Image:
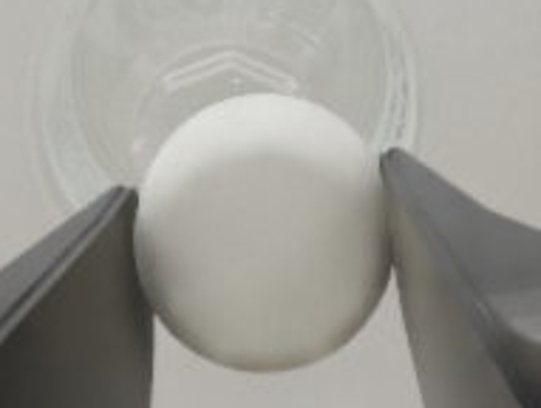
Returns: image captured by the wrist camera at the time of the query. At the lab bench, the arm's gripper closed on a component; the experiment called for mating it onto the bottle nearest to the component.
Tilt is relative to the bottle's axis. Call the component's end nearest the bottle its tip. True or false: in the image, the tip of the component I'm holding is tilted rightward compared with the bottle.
True
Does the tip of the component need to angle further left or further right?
Further left
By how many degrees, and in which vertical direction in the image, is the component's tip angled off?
5° up
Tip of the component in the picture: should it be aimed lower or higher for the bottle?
lower
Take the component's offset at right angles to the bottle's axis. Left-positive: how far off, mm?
-4.2 mm
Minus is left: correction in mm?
-4.2 mm
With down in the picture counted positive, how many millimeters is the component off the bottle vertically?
5.9 mm
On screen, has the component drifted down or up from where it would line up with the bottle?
Down
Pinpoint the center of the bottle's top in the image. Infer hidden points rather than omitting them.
(228, 153)
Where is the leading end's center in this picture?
(265, 217)
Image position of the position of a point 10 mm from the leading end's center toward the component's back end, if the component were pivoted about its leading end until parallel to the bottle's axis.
(267, 238)
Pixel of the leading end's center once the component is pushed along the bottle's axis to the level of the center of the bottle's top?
(263, 201)
